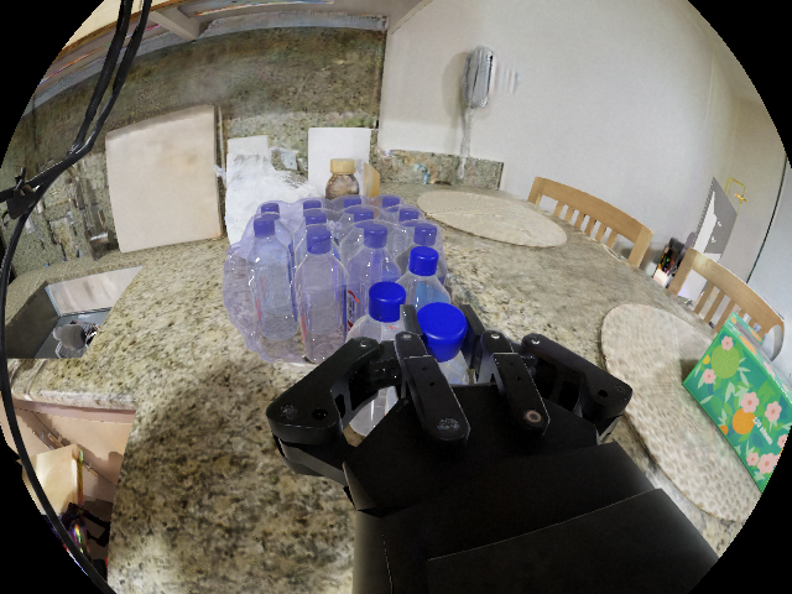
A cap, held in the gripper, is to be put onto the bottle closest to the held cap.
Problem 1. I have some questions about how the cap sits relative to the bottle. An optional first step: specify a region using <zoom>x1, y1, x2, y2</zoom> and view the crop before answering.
<zoom>380, 280, 510, 410</zoom>
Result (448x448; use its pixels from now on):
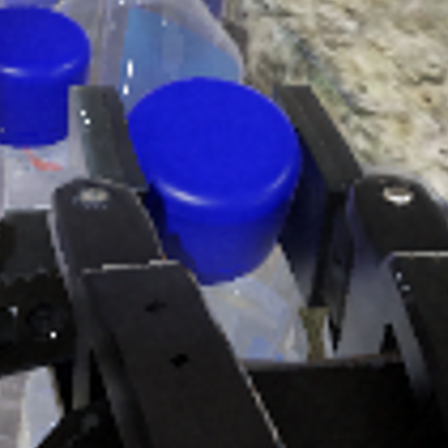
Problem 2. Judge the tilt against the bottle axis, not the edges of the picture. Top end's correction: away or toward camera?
away
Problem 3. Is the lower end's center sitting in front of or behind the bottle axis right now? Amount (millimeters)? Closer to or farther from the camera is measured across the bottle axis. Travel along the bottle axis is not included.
1.1 mm behind
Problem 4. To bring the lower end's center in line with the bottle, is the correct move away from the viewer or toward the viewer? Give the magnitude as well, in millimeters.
1.1 mm toward
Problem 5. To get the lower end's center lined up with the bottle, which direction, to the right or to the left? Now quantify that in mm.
10.4 mm right
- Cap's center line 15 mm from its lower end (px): (208, 157)
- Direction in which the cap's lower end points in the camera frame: [-0.03, 0.71, 0.71]
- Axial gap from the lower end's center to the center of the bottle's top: 7.4 mm
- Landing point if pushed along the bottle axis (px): (188, 244)
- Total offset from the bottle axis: 10.4 mm
